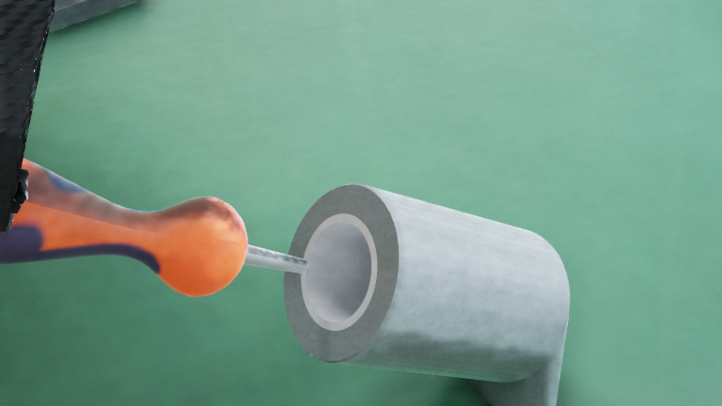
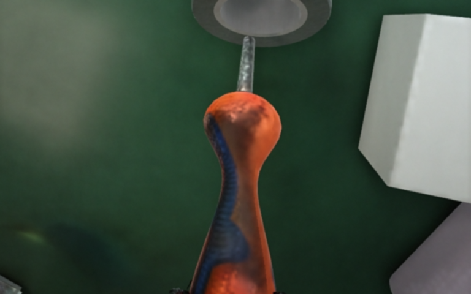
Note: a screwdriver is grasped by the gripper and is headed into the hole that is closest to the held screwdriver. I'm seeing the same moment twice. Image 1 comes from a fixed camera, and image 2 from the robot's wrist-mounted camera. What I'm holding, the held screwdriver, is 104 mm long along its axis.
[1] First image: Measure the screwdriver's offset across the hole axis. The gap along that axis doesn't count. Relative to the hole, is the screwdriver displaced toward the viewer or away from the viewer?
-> Away from the viewer
